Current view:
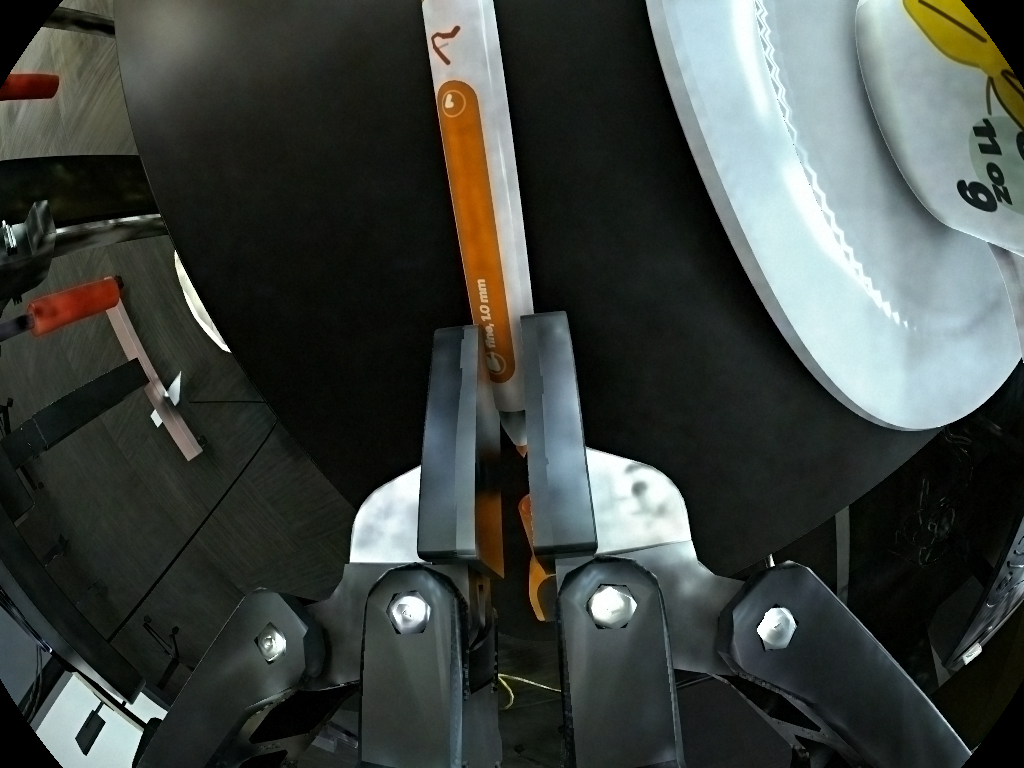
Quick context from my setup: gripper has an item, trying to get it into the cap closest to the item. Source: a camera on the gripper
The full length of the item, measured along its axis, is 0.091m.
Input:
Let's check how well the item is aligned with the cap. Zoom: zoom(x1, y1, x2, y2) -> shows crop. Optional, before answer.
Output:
zoom(360, 300, 680, 620)
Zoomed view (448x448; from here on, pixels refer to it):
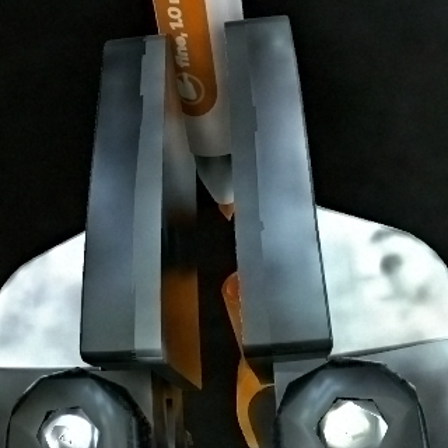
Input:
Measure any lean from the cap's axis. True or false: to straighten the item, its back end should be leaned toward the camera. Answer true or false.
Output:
false
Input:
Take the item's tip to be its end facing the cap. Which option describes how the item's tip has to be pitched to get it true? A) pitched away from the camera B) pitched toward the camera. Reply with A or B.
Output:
B
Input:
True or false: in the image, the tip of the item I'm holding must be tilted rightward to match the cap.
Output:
True
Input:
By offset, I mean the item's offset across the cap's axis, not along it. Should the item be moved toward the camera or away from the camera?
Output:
away from the camera
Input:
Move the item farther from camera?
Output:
Yes
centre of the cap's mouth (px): [250, 283]
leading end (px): [229, 221]
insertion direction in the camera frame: [0.24, 0.90, 0.35]
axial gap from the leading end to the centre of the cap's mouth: 16.0 mm
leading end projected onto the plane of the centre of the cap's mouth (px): [251, 299]
